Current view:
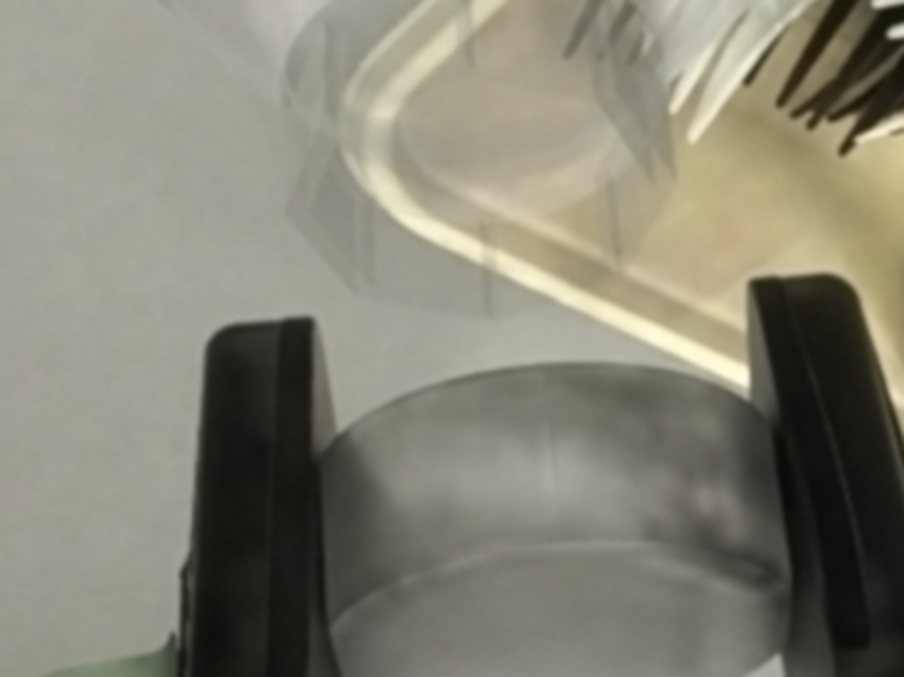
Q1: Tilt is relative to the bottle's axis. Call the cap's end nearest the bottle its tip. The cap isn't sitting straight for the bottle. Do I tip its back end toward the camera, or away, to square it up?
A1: Toward
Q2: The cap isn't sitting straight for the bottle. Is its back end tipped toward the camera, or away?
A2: Away
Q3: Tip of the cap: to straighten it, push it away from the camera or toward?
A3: Away
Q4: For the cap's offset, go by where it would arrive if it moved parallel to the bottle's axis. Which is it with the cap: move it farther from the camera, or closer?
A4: Move it closer to the camera, 12.3 mm.
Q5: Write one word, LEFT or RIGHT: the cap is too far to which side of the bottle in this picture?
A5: RIGHT
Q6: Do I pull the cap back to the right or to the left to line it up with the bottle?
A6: left
